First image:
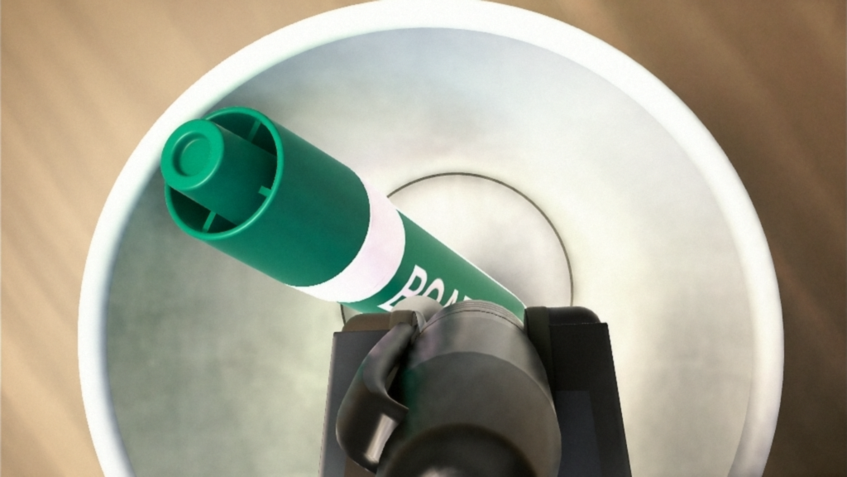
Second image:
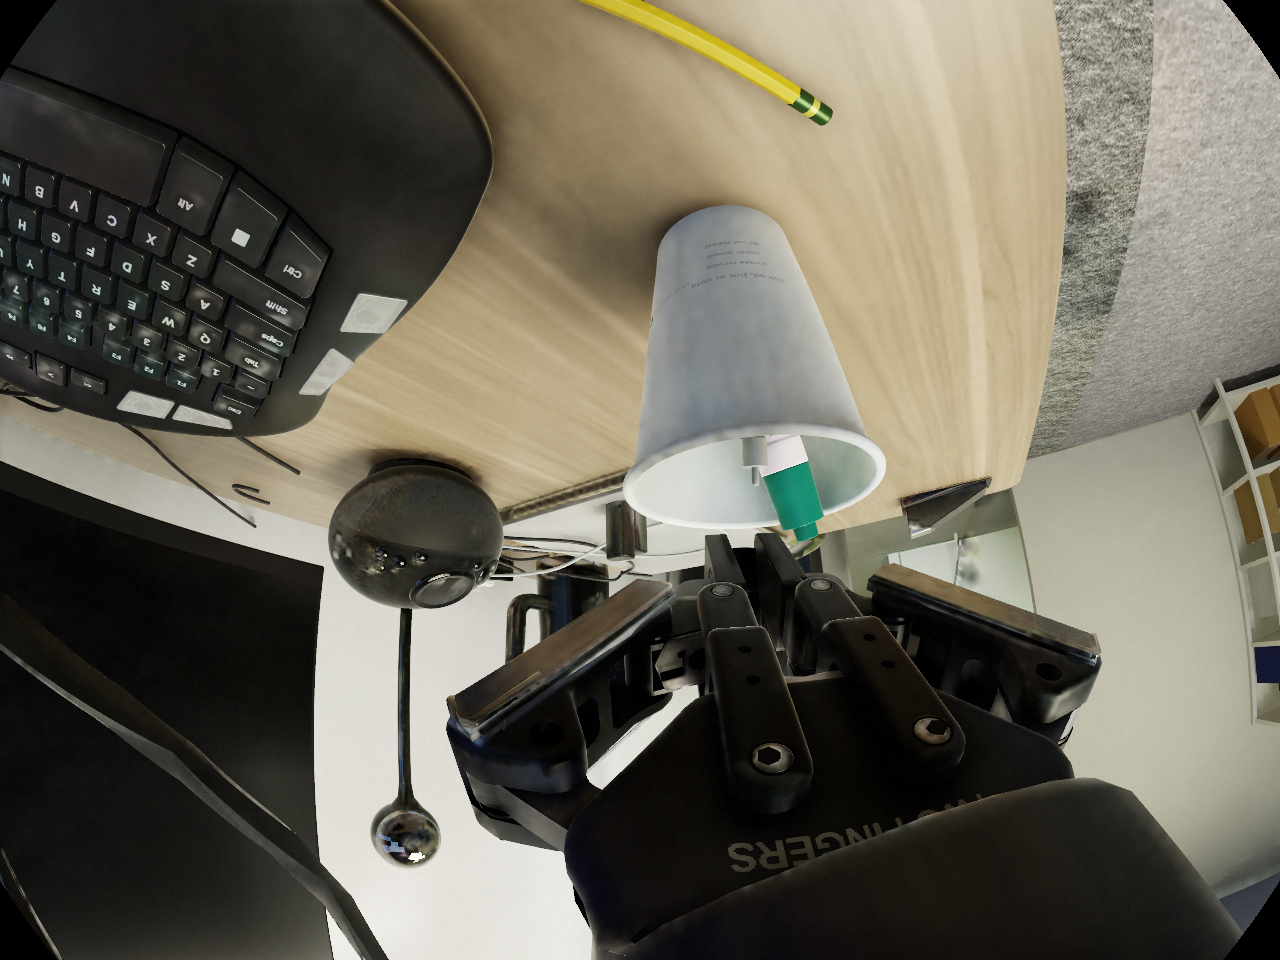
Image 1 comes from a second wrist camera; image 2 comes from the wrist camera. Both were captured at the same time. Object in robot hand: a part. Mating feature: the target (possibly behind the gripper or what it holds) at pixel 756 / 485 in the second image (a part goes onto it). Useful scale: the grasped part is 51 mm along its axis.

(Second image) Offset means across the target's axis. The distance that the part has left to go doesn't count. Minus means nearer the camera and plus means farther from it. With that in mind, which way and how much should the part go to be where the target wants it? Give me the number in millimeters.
+3 mm
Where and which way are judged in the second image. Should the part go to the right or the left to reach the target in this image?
The right
